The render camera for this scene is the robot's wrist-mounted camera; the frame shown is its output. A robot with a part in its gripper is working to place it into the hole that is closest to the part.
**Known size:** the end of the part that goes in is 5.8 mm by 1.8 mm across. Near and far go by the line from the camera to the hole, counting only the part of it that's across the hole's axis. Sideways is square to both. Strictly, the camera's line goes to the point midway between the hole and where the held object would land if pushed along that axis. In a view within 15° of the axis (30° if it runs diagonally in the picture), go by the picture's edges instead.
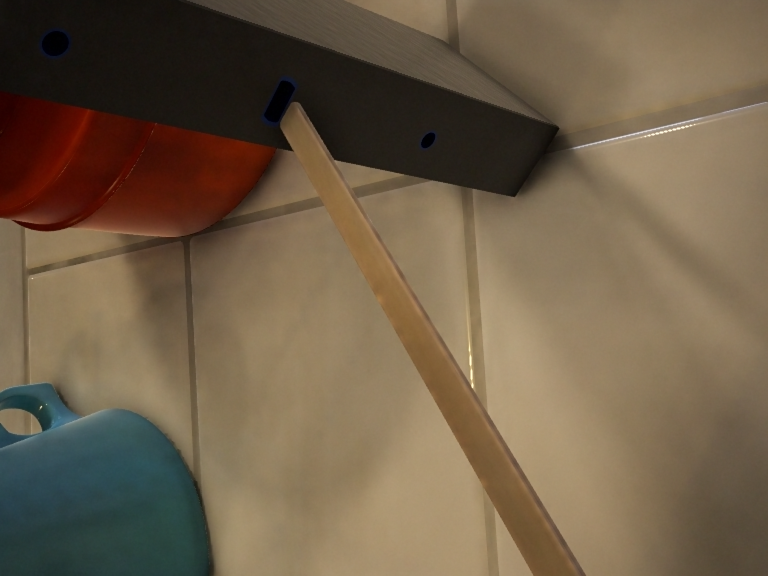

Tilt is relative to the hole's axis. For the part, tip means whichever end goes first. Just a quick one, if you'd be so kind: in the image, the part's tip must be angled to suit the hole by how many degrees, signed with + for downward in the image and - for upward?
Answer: +11°
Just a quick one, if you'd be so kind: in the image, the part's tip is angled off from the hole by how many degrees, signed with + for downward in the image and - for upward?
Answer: -11°
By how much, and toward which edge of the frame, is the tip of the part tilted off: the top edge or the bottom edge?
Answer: 11° toward the top edge
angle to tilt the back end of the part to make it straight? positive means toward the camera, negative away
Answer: -8°
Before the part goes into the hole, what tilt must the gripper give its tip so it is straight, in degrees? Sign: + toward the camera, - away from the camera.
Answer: +8°
